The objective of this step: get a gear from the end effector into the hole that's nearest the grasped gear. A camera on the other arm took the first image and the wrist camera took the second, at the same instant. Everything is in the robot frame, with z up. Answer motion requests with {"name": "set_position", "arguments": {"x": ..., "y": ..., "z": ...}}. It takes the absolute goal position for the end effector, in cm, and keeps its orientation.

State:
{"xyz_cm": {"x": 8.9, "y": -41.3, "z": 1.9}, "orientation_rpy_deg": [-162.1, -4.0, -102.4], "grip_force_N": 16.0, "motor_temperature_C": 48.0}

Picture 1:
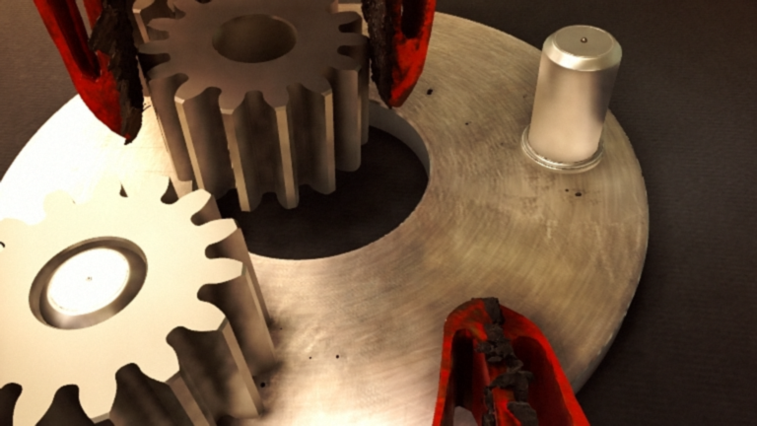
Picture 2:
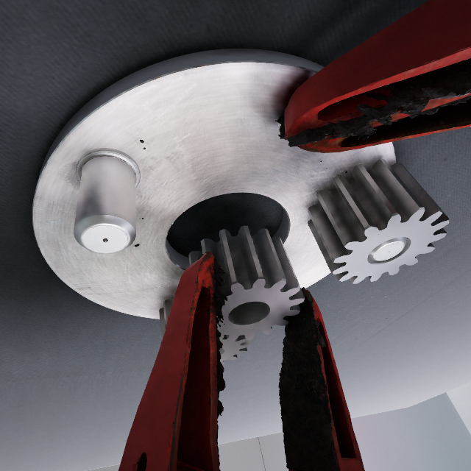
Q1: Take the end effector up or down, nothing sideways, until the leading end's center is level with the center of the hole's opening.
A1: {"name": "set_position", "arguments": {"x": 8.9, "y": -41.3, "z": 1.5}}
